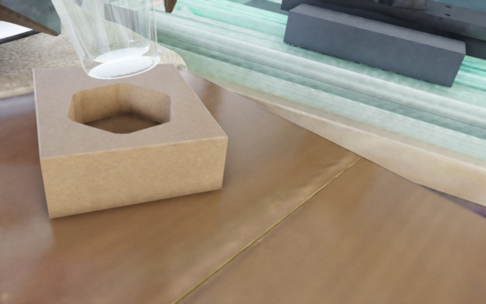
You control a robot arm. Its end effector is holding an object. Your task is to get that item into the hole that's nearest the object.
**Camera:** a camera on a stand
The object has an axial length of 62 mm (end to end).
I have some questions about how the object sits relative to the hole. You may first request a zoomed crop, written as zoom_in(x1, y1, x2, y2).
zoom_in(0, 0, 220, 220)
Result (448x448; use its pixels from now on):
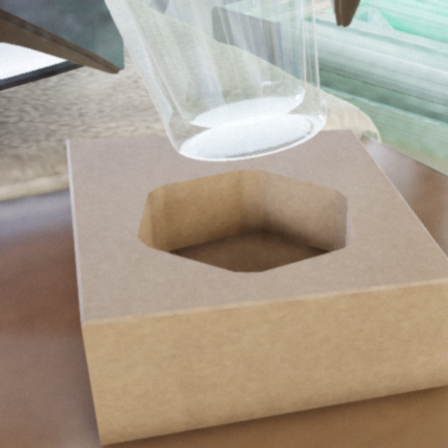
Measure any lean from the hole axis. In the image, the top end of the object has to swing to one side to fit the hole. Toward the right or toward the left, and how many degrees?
Toward the right, 12°
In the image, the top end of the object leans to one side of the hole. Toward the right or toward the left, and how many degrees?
Toward the left, 12°
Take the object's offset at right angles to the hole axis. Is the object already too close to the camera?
No
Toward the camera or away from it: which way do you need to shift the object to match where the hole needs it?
Toward
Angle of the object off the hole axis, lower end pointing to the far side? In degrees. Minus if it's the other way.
-5
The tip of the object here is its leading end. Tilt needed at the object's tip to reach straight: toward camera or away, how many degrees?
Away, 5°
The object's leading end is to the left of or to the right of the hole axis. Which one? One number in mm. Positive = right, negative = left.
+1.1
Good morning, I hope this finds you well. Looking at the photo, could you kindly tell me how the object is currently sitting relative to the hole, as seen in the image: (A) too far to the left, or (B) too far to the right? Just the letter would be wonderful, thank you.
B
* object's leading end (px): (252,135)
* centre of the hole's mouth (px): (250,215)
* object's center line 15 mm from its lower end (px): (236,72)
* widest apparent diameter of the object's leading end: 154 px
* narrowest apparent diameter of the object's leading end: 44 px
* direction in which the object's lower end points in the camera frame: [0.10, 0.86, 0.51]
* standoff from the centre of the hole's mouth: 5.2 mm
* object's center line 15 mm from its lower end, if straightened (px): (251,73)
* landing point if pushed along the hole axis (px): (253,156)
